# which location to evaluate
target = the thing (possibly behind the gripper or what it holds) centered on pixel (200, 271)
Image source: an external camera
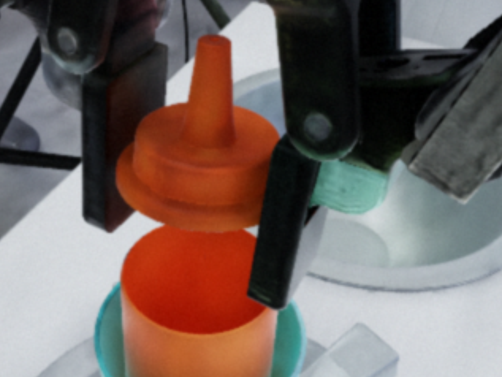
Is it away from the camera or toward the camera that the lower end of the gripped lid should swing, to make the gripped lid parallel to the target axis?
away
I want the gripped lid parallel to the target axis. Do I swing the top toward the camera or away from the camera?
toward
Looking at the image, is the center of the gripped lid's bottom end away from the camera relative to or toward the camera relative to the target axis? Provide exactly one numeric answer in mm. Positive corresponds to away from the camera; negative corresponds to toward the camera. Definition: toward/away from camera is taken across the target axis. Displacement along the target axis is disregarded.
0
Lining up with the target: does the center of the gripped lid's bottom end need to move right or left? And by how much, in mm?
0 mm
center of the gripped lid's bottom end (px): (205, 179)
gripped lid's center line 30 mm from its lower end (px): (214, 39)
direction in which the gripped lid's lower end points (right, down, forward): [-0.05, 0.90, 0.44]
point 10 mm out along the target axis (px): (201, 238)
